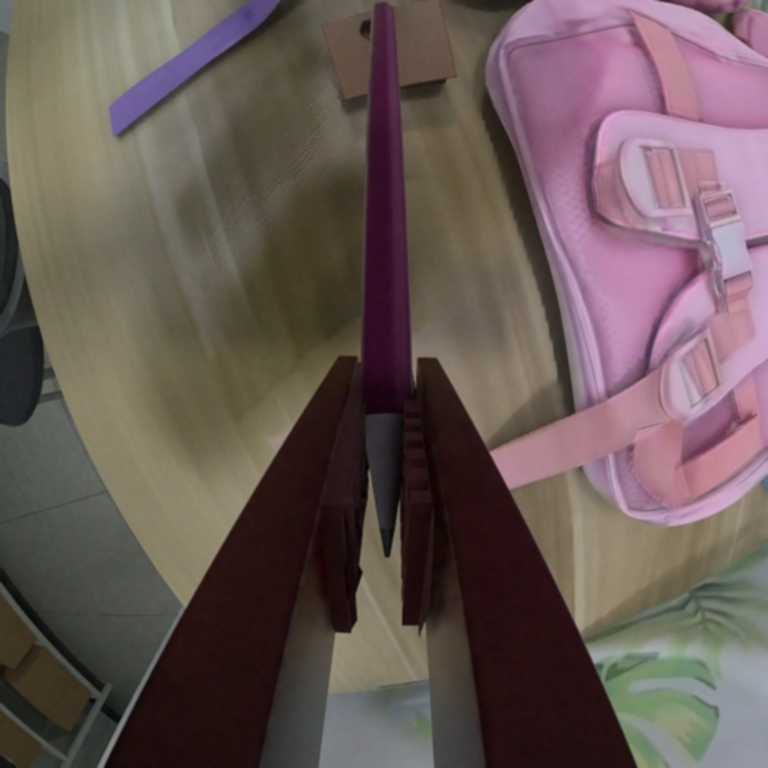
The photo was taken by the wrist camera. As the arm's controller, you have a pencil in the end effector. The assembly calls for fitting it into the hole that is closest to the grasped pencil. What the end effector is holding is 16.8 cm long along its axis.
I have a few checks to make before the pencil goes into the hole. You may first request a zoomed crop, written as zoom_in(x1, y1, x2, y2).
zoom_in(330, 0, 430, 100)
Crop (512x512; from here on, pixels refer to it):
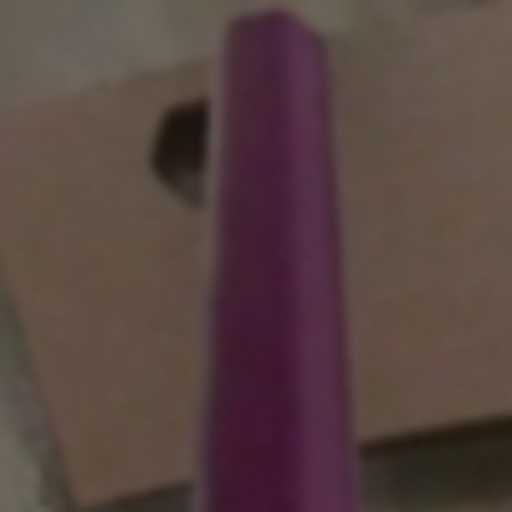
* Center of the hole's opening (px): (211, 151)
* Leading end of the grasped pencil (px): (269, 52)
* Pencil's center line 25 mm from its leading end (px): (270, 173)
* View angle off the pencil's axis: 20°
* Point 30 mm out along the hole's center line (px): (206, 133)
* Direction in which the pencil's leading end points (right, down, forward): [-0.01, -0.97, 0.26]

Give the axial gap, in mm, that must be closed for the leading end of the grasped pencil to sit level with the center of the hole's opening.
Hard to tell when looking along the axis: probably 3 to 22 mm. A side view would settle it.
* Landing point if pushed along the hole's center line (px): (267, 66)
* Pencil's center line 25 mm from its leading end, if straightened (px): (275, 20)

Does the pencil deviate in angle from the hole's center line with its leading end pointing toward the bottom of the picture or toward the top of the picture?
Up

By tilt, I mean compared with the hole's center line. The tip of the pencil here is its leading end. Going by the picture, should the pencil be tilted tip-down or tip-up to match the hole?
tip-down

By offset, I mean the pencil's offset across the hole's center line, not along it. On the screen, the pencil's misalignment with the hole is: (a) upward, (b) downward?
(a) upward

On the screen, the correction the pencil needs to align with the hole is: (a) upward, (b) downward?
(b) downward

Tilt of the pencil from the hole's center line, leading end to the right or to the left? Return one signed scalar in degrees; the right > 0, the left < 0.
1

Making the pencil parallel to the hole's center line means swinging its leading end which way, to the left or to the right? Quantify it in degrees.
1° left
